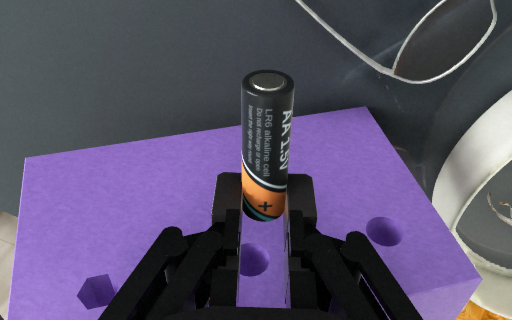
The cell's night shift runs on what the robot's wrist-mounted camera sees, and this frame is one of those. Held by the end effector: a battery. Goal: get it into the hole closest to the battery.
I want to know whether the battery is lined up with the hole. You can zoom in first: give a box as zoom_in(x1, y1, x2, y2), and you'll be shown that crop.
zoom_in(150, 30, 410, 290)
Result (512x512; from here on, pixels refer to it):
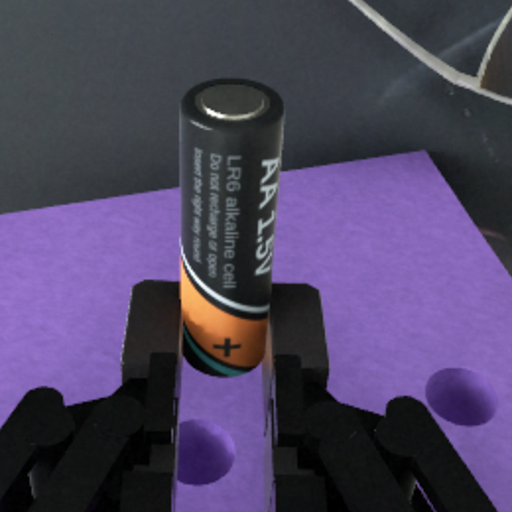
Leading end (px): (223, 354)
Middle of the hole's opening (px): (197, 451)
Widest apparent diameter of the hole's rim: 77 px
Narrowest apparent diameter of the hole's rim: 65 px
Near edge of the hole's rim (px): (195, 485)
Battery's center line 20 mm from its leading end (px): (226, 262)
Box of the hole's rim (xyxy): [158, 419, 235, 485]
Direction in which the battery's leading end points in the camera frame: [-0.02, 0.77, 0.64]
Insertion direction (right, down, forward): [-0.02, 0.71, 0.70]
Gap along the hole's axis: 33.7 mm
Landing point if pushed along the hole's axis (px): (217, 466)
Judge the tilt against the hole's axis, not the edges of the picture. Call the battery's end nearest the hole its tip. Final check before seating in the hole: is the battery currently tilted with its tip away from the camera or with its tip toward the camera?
It is tilted with its tip 5° toward the camera.
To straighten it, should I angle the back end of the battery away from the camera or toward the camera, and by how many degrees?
Toward the camera, 5 degrees
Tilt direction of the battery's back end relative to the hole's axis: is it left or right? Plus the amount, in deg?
1 degree left
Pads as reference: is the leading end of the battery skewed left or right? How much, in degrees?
0 degrees
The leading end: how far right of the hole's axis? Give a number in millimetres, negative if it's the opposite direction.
4.0
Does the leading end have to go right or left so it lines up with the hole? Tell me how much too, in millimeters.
4.0 mm left
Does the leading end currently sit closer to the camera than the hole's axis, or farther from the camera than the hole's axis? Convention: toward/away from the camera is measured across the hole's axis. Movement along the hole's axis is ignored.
Closer
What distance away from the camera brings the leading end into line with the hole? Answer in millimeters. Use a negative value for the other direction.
3.0
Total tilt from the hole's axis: 5 degrees
